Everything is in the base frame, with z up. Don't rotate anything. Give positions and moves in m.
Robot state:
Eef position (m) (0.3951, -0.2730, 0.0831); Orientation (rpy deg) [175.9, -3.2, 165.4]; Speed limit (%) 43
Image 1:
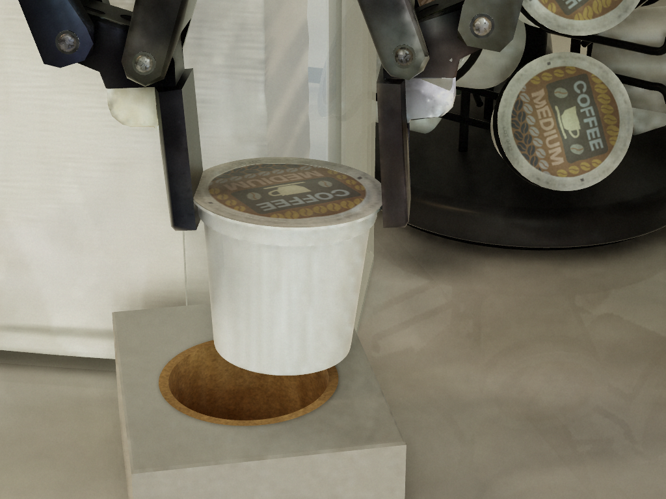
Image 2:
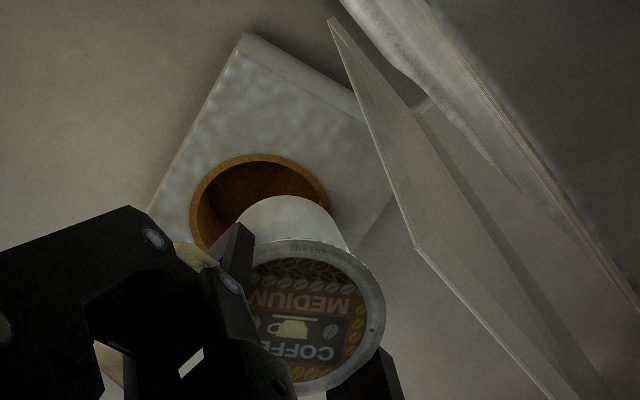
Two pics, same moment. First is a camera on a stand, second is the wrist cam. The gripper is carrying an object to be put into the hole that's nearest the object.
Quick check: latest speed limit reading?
43%
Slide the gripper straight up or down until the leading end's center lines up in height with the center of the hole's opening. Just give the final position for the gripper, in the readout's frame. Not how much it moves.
(0.3951, -0.2730, 0.0740)
